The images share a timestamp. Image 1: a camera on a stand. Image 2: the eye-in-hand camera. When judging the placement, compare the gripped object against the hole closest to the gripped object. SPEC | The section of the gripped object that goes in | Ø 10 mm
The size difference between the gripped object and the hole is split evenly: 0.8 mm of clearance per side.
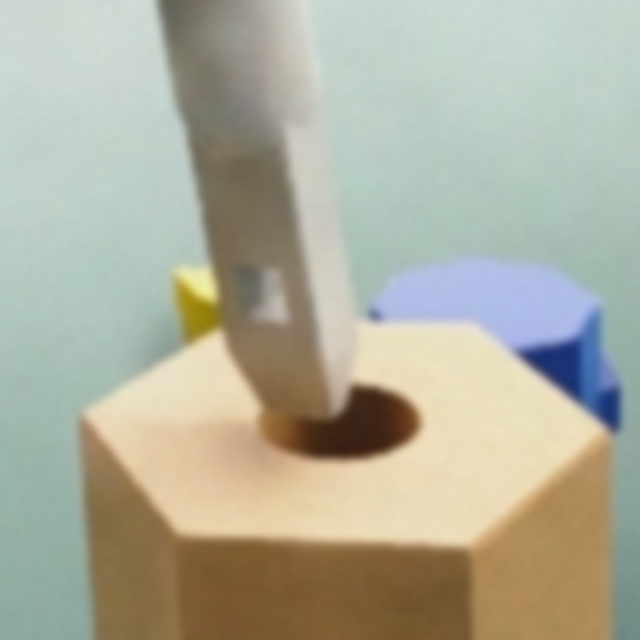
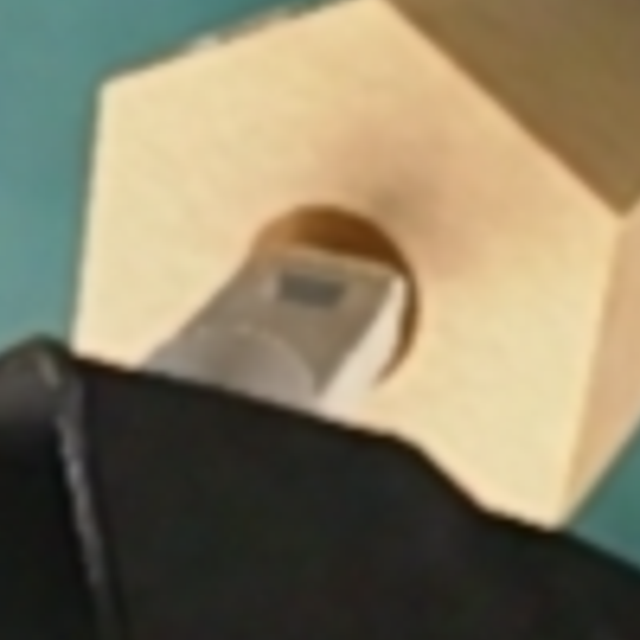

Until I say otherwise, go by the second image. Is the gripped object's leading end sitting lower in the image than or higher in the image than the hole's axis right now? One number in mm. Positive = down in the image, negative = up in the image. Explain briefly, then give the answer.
Leading end at (344, 274), hole at (327, 300)
Gap along the axis ≈ 1.4 mm
Pushed straight in, it lands at (353, 267)
Its miss has a component of 36.7 px up in the image
Scale that way ≈ 16.4 px/mm
Offset = 36.7 / 16.4 = 2.2 mm
=> -2.2
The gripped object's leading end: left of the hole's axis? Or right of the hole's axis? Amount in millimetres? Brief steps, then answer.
Leading end at (344, 274), hole at (327, 300)
Gap along the axis ≈ 1.4 mm
Pushed straight in, it lands at (353, 267)
Its miss has a component of 24.7 px right
Scale that way ≈ 16.18 px/mm
Offset = 24.7 / 16.18 = 1.5 mm
=> 1.5 mm right
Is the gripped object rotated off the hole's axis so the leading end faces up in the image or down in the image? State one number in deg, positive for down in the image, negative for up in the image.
0
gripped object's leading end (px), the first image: (304, 411)
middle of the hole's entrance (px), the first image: (338, 420)
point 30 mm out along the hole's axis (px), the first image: (325, 18)
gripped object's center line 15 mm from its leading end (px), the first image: (268, 210)
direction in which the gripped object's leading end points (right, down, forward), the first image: [0.18, 0.97, 0.19]
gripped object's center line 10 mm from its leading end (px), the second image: (297, 333)
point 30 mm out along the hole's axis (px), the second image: (66, 490)
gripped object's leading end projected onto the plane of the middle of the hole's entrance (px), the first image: (304, 429)
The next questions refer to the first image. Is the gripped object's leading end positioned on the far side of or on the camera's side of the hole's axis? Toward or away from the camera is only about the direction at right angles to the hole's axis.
camera's side
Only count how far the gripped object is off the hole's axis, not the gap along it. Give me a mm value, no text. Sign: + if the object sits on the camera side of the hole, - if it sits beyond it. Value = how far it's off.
1.2
